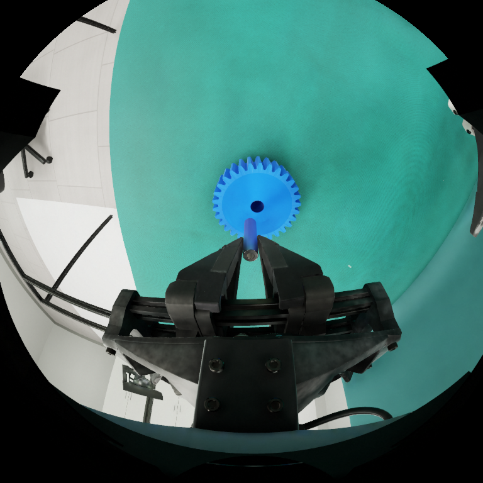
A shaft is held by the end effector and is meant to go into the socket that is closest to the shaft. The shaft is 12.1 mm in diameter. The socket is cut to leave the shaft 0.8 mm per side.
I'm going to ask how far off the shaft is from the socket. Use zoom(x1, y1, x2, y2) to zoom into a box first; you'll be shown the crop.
zoom(210, 160, 310, 260)
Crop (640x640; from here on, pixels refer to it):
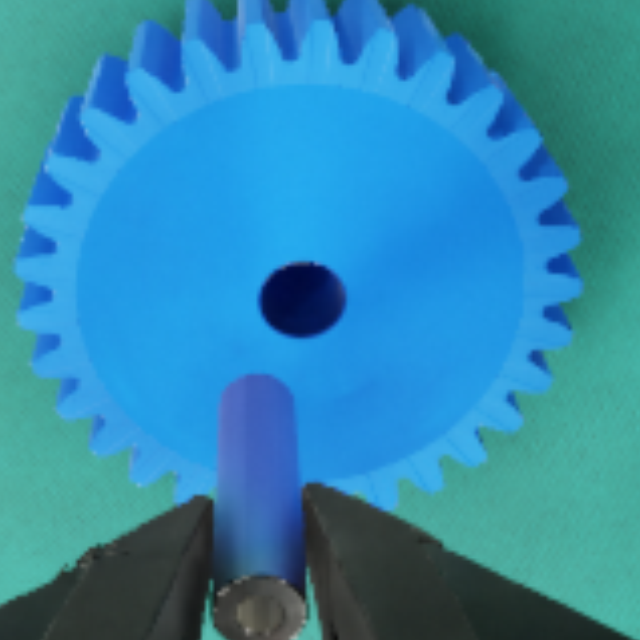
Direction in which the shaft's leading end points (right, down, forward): [0.03, -0.56, 0.83]
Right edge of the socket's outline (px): [343, 297]
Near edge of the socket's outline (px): [299, 263]
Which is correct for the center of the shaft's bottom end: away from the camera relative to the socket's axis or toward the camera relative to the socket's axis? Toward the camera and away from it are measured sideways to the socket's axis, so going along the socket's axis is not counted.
Away
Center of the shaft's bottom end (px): [257, 406]
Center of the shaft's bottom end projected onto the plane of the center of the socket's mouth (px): [253, 344]
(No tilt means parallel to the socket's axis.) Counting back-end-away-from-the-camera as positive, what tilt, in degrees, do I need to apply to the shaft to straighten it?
4 degrees
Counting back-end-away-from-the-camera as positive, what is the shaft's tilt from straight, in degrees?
-4 degrees
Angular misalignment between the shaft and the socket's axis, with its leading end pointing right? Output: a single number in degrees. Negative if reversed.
+1
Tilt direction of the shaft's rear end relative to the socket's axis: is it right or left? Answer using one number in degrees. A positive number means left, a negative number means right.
+1
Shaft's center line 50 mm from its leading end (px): [259, 598]
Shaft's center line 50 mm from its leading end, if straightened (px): [268, 619]
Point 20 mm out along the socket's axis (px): [310, 360]
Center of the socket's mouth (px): [302, 300]
